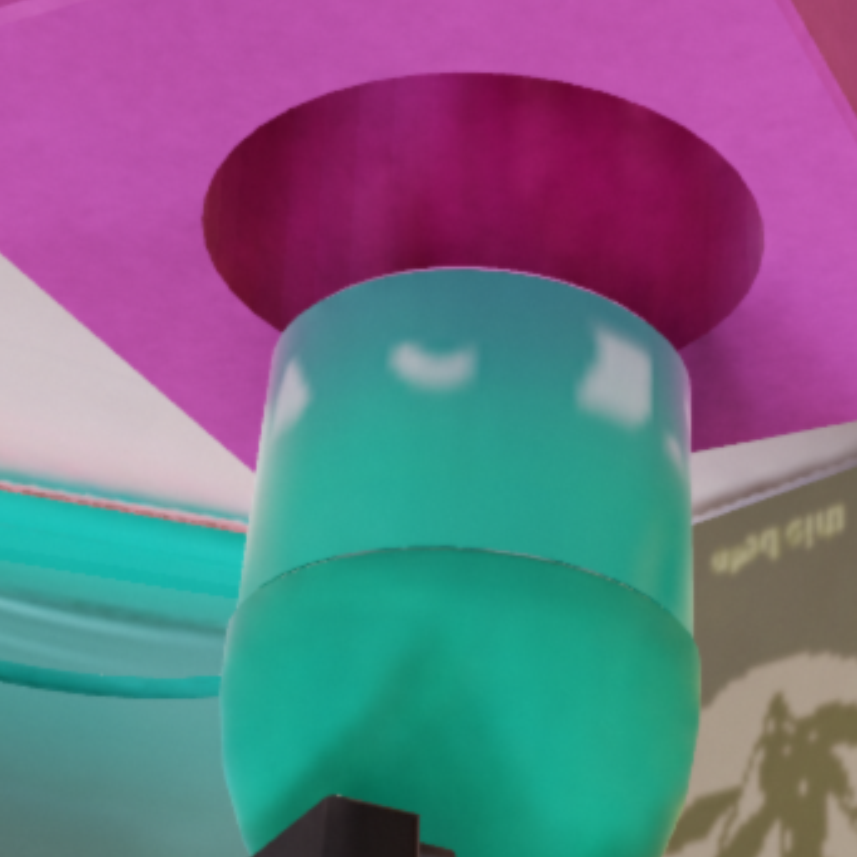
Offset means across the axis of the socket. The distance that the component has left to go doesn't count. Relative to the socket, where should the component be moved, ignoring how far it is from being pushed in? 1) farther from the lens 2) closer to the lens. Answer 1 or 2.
2
